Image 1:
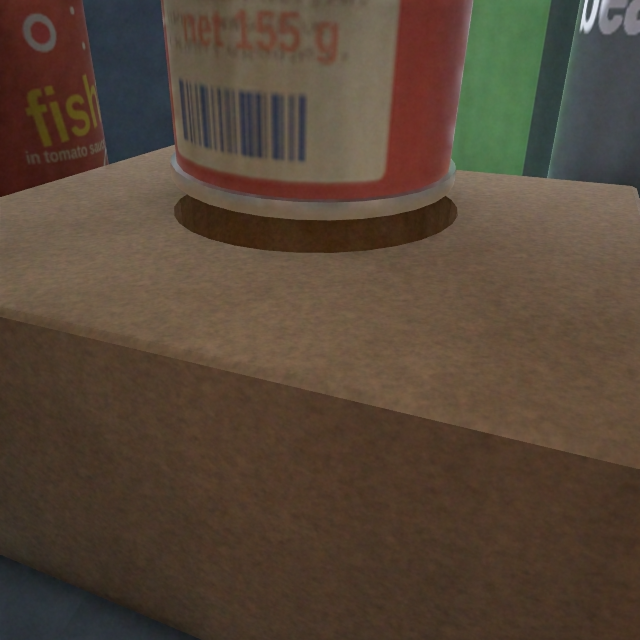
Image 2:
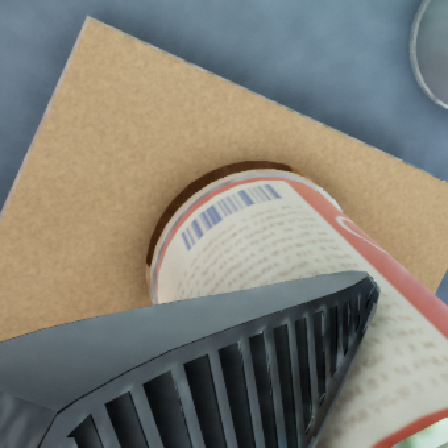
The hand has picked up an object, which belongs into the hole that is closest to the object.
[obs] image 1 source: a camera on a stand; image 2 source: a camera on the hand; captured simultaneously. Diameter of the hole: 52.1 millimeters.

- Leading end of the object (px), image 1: [313, 171]
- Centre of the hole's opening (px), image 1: [315, 203]
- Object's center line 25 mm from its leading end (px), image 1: [316, 18]
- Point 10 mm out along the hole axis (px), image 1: [316, 148]
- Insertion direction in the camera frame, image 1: [-0.01, 0.89, 0.46]
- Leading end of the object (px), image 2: [254, 267]
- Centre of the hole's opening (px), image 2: [250, 260]
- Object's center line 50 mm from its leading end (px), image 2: [338, 400]
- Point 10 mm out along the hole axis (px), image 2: [261, 276]
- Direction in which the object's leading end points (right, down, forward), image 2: [-0.32, -0.25, 0.92]
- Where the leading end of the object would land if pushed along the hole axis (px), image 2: [248, 258]
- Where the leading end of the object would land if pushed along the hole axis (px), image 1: [313, 202]
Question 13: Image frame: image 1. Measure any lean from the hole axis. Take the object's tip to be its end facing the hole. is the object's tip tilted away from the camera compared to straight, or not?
yes
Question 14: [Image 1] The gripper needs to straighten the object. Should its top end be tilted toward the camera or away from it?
away
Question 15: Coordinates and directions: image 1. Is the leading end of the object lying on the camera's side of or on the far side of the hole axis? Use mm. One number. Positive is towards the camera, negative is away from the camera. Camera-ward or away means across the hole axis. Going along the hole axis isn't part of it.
-0.6
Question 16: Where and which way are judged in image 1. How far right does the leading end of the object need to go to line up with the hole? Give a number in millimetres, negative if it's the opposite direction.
0.5
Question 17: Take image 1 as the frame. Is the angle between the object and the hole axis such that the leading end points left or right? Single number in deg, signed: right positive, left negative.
-1
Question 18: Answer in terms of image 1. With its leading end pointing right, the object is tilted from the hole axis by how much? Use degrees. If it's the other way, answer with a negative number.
-1
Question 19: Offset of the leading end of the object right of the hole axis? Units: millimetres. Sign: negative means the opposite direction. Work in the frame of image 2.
-0.4
